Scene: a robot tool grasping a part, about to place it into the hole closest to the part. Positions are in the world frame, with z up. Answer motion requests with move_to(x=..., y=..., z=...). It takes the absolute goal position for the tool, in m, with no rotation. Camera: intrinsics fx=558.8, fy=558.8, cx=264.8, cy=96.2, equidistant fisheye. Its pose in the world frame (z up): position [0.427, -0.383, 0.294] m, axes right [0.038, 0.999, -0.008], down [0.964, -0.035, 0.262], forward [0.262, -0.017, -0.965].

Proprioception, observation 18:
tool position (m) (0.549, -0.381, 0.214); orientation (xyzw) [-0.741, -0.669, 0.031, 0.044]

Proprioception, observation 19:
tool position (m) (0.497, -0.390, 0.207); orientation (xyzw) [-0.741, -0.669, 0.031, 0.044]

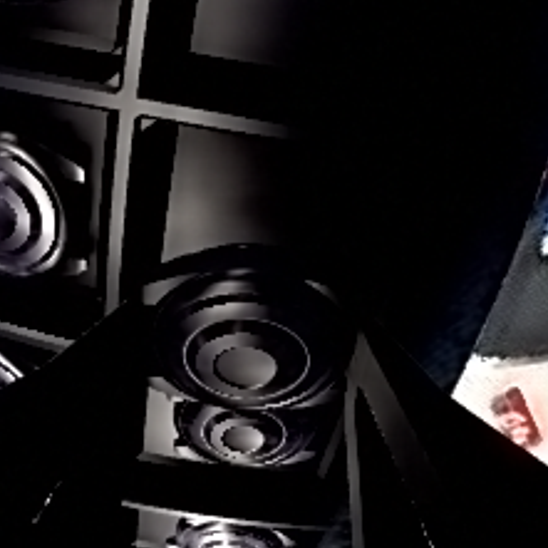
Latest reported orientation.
[-0.741, -0.669, 0.031, 0.044]
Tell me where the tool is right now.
(0.497, -0.390, 0.207)
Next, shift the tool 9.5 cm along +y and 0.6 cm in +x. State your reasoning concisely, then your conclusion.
Now at (0.497, -0.390, 0.207)
Move by (0.006, 0.095, 0.000)
x: 0.497 + 0.006 = 0.503
y: -0.390 + 0.095 = -0.295
z: 0.207 + 0.000 = 0.207
Answer: move_to(x=0.503, y=-0.295, z=0.207)
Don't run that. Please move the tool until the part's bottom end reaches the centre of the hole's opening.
move_to(x=0.494, y=-0.383, z=0.198)
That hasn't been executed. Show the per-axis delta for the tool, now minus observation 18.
(-0.052, -0.009, -0.007)
